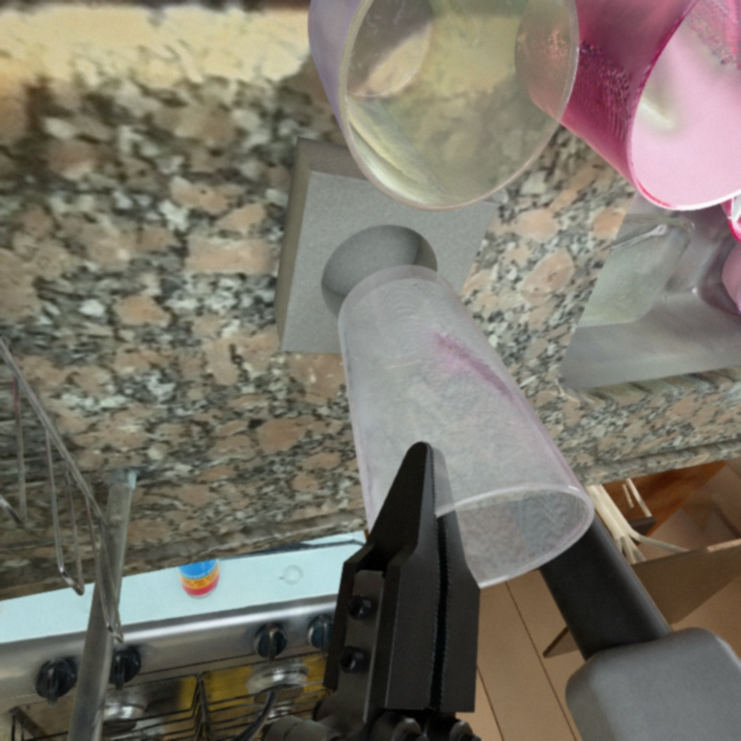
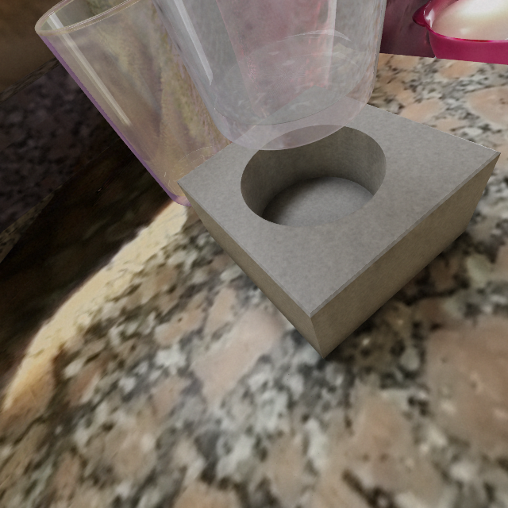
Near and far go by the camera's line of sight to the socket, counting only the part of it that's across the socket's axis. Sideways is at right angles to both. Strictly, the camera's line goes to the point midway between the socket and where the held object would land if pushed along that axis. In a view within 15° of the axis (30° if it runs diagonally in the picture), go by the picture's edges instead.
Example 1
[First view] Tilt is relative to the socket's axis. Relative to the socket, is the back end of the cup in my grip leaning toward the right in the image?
No
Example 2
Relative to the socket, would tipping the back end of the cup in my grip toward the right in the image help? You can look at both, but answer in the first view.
Yes
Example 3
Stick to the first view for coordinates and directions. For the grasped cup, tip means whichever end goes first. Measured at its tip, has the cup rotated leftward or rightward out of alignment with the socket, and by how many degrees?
Rightward, 3°
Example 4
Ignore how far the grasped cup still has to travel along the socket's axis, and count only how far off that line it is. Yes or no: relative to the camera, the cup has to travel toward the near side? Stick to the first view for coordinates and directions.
No
